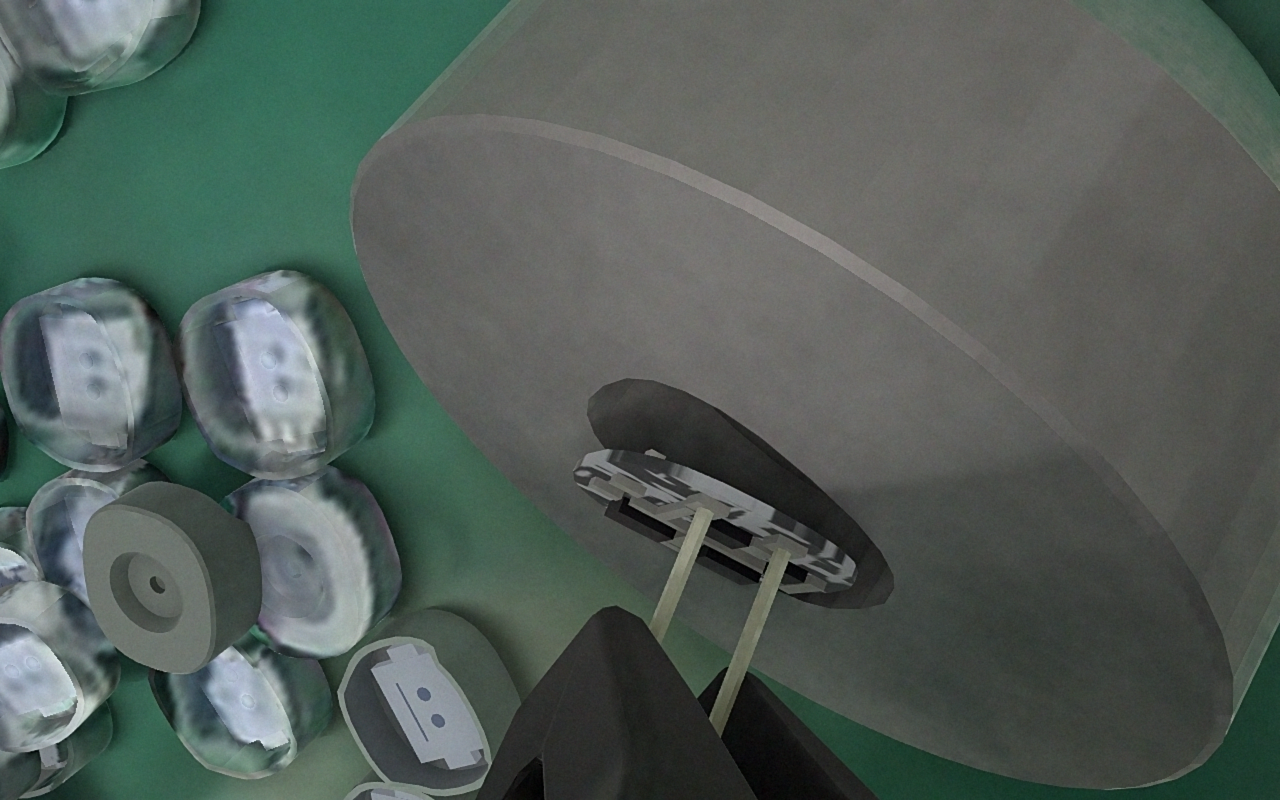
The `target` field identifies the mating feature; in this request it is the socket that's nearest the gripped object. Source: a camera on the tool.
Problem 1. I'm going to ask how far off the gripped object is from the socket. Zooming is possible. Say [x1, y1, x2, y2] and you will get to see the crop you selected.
[430, 250, 970, 790]
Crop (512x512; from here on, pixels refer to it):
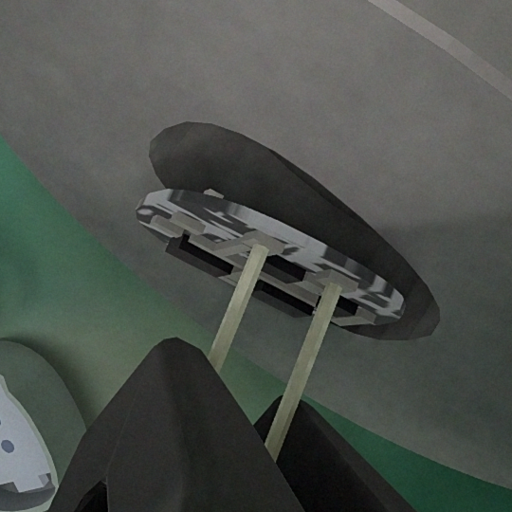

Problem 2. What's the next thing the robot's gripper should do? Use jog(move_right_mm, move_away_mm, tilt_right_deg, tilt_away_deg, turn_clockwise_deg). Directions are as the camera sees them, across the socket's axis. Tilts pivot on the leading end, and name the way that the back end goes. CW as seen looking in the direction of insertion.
jog(0.7, 1.7, -12, -5, 0)

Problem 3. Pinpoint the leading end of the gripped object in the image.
(275, 242)

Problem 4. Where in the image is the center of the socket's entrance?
(288, 236)

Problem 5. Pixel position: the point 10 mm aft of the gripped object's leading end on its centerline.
(235, 341)

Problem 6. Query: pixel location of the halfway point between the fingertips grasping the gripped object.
(197, 419)

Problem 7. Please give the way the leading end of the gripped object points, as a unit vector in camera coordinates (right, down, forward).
[0.38, -0.87, 0.31]

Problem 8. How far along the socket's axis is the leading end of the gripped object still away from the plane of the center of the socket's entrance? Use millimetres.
1.8 mm

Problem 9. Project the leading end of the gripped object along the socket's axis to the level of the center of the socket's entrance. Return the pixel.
(285, 227)

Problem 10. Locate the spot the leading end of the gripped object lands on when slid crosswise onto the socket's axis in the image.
(278, 251)
